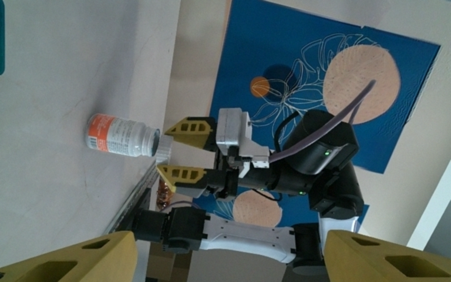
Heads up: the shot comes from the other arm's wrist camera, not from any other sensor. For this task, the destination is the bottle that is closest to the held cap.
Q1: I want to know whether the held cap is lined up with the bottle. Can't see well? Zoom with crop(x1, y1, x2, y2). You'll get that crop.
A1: crop(110, 100, 210, 200)
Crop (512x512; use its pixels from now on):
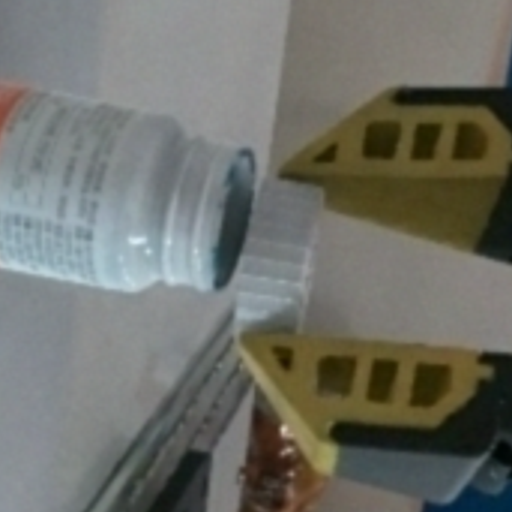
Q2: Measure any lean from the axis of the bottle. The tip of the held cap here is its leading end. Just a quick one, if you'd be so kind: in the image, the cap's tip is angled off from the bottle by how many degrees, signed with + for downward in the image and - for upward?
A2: +2°
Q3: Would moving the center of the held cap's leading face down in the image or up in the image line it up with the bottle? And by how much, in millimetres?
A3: Up, 8.8 mm
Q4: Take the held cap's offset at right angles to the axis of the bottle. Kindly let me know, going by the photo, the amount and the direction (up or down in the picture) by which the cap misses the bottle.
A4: Down, 8.8 mm
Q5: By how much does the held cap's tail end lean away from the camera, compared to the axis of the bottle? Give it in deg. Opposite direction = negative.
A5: +6
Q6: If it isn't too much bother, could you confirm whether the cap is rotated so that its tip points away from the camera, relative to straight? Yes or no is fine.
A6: No
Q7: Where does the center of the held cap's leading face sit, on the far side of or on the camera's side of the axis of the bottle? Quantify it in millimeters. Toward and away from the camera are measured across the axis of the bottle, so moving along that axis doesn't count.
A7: Hard to tell from this view: probably between 1.0 mm to the far side and 16.0 mm to the far side. A closer look or another angle would help.
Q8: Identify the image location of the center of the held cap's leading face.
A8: (250, 258)
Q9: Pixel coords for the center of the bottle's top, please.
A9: (236, 219)
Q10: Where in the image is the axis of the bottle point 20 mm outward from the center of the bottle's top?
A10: (318, 235)
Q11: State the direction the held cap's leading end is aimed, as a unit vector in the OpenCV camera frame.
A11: [-0.97, -0.17, -0.16]
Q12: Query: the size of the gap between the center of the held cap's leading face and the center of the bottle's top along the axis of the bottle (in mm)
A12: 2.5 mm
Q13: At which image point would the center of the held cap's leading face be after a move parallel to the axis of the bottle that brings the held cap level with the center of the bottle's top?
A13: (240, 256)
